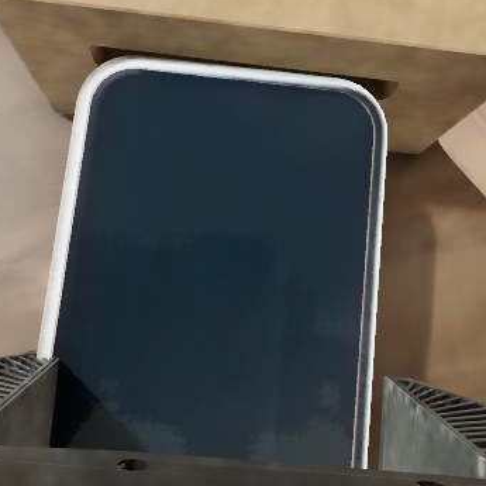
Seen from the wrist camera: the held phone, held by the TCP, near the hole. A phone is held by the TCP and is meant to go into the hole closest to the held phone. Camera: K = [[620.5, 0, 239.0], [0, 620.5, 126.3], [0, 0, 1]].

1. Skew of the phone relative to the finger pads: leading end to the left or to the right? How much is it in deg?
1° right
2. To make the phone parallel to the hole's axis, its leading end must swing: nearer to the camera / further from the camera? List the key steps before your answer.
If it were straight, the phone would be seen about 66° from end-on
It's seen about 74° from end-on
Its back end leans 74 - 66 = 8° further from the camera, so its leading end points nearer to the camera
=> further
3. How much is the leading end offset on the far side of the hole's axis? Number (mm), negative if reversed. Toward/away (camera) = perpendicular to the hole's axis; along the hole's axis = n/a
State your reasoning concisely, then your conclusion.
Leading end at (238, 70), hole at (243, 74)
Gap along the axis ≈ 1.5 mm
Pushed straight in, it lands at (238, 65)
Its miss has a component of 8.9 px nearer to the camera
Scale that way ≈ 1.48 px/mm
Offset = 8.9 / 1.48 = 6.0 mm
=> -6.0
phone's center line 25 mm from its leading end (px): (228, 162)
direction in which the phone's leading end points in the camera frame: [0.11, -0.98, 0.18]
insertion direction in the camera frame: [0.10, -0.94, 0.32]
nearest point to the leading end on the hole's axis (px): (243, 79)
